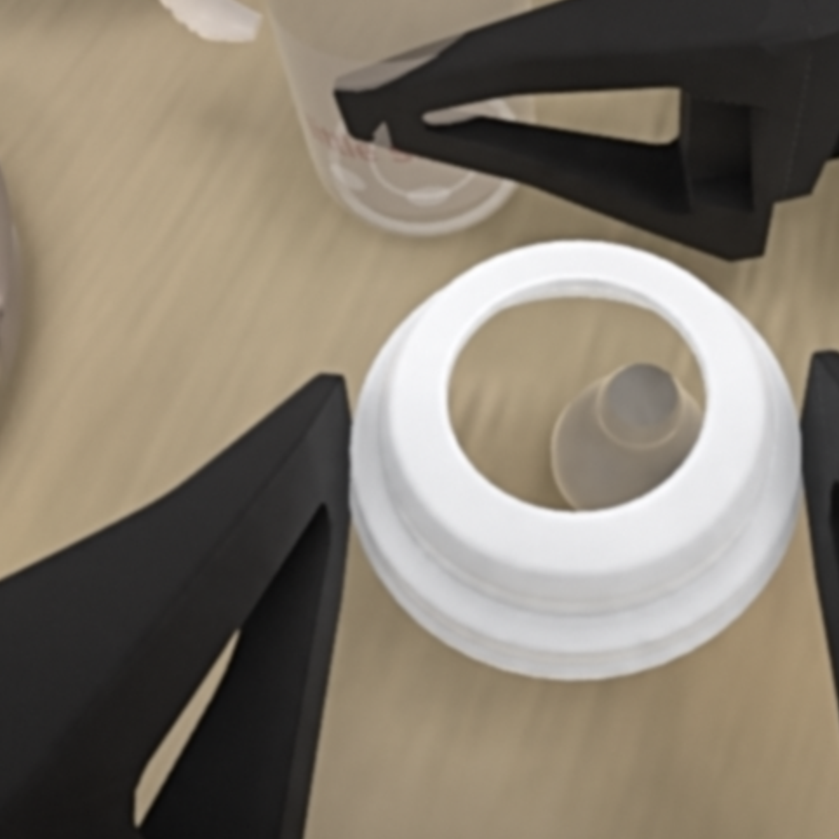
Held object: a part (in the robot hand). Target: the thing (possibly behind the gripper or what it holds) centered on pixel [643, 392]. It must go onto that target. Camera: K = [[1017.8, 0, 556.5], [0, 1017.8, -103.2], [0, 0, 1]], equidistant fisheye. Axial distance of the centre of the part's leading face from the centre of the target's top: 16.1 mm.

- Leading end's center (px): x=575, y=466
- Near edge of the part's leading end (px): x=540, y=678
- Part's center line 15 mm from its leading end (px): x=576, y=421
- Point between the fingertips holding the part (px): x=576, y=410
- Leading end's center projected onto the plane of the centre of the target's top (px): x=573, y=502
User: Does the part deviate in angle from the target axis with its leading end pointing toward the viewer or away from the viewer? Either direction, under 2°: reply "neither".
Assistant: neither
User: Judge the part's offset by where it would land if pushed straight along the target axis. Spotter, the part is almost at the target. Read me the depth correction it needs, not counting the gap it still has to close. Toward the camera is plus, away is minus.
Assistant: -17.1 mm
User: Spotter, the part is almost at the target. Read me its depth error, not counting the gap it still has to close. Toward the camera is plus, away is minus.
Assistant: +17.1 mm
